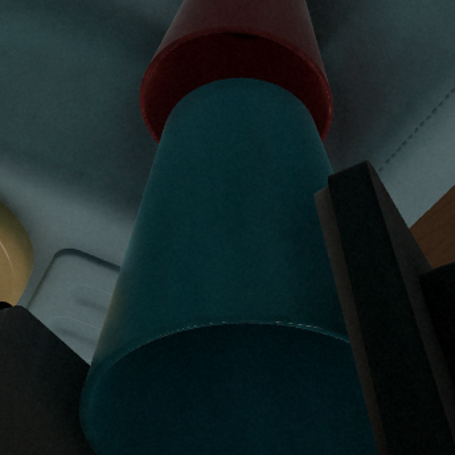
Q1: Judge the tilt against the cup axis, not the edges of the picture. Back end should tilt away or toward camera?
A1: away
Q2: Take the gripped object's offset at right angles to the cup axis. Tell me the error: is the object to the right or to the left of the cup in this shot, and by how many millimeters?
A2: To the right, 1.8 millimeters
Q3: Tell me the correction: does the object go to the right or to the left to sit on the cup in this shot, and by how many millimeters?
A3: To the left, 1.8 millimeters
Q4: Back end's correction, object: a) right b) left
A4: b
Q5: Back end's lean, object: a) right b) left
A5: a
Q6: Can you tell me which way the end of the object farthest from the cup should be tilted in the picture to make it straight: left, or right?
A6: Left
